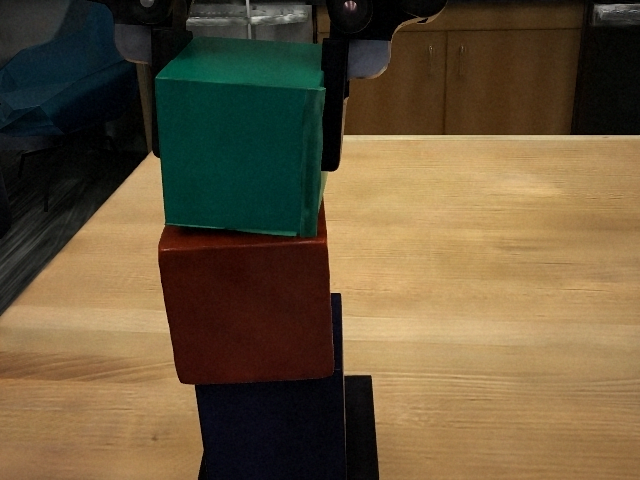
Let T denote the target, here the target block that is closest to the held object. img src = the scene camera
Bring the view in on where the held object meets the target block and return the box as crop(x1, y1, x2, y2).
crop(40, 0, 410, 370)
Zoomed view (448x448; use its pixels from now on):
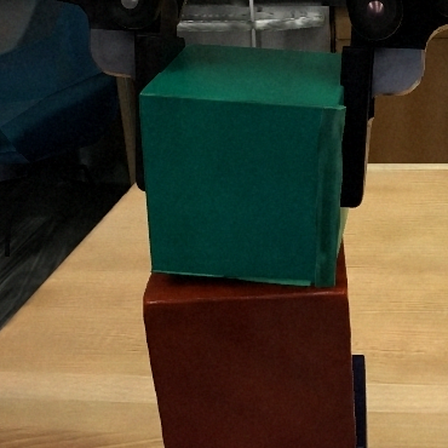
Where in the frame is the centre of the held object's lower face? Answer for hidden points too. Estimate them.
(258, 240)
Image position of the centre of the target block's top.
(249, 252)
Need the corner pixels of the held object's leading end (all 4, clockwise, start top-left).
(194, 199), (351, 210), (333, 289), (149, 275)
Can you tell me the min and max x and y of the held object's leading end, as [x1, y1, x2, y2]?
[149, 199, 351, 289]
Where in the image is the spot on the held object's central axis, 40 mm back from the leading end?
(255, 92)
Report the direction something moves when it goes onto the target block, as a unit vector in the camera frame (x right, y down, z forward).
[0.04, 0.89, 0.45]
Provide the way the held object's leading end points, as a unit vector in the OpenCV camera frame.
[-0.03, 0.87, 0.50]
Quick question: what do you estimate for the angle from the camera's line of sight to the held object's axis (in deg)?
63°
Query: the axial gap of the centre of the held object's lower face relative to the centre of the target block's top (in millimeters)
2.8 mm
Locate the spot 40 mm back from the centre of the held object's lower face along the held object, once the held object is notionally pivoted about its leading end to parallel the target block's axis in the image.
(244, 89)
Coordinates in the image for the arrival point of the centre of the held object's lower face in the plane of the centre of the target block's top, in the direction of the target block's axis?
(258, 250)
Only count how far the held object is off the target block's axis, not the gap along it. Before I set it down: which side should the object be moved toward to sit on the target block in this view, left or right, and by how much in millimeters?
Left, 2.5 millimeters
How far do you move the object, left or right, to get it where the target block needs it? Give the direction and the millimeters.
2.5 mm left
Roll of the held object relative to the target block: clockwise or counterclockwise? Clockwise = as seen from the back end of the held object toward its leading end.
clockwise
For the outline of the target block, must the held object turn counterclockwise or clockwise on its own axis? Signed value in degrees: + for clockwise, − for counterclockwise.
-8
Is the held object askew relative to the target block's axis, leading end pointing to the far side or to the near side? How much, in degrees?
far side, 4°
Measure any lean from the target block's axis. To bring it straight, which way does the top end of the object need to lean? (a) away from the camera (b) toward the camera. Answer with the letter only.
a
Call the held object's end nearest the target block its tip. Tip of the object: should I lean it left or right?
Right.
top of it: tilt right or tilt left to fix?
left
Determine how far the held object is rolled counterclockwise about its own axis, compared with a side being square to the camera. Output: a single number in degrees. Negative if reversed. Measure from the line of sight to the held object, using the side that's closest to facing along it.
-11
